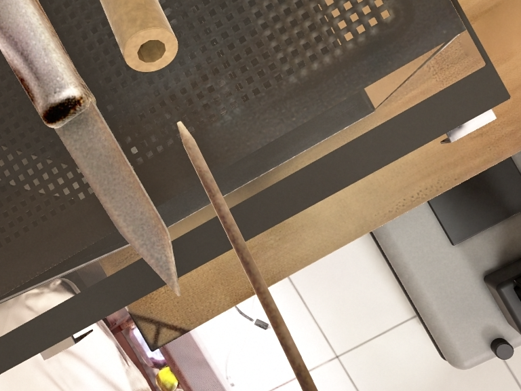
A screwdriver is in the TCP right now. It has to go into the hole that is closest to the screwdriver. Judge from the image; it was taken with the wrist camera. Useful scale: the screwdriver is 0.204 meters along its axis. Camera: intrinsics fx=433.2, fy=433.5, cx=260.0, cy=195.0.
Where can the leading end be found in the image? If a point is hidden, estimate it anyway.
(179, 122)
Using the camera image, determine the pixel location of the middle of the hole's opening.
(151, 51)
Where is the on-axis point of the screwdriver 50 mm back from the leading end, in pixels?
(244, 256)
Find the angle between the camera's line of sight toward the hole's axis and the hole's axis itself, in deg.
46°
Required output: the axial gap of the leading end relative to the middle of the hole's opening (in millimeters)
25.6 mm
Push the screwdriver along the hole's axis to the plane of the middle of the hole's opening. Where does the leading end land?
(154, 67)
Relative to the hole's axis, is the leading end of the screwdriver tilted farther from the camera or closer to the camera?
closer
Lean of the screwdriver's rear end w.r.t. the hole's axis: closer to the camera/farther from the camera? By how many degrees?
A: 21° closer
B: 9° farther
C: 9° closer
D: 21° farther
B
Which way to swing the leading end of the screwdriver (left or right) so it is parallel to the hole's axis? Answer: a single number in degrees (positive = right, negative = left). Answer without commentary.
2
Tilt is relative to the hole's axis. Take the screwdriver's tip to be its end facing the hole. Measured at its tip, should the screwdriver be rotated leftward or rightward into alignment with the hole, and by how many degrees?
Rightward, 2°
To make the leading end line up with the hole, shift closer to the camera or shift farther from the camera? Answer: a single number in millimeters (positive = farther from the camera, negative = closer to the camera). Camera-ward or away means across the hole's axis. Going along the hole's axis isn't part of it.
-7.7
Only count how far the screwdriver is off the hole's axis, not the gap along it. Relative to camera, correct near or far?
Near
